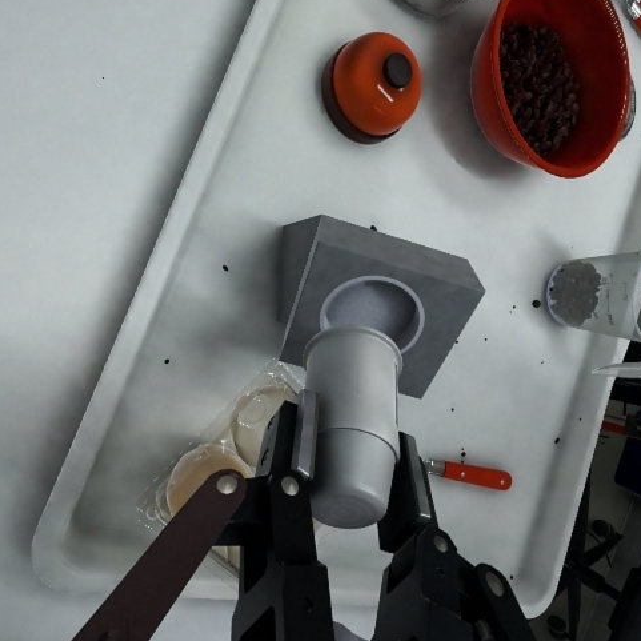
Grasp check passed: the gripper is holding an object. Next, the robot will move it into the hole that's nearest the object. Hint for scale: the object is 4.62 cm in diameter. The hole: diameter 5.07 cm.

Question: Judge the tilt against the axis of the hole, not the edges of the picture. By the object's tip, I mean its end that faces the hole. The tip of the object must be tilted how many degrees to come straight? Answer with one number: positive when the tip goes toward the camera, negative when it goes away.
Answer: -5°
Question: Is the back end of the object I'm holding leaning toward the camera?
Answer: No.
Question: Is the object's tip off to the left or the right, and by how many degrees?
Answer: The right, 3°
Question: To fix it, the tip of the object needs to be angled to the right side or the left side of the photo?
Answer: It needs to be angled to the left side.
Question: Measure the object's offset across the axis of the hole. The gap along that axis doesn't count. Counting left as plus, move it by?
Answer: -10.7 mm
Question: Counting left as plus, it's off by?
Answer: 10.7 mm
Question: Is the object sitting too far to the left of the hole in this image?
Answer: Yes
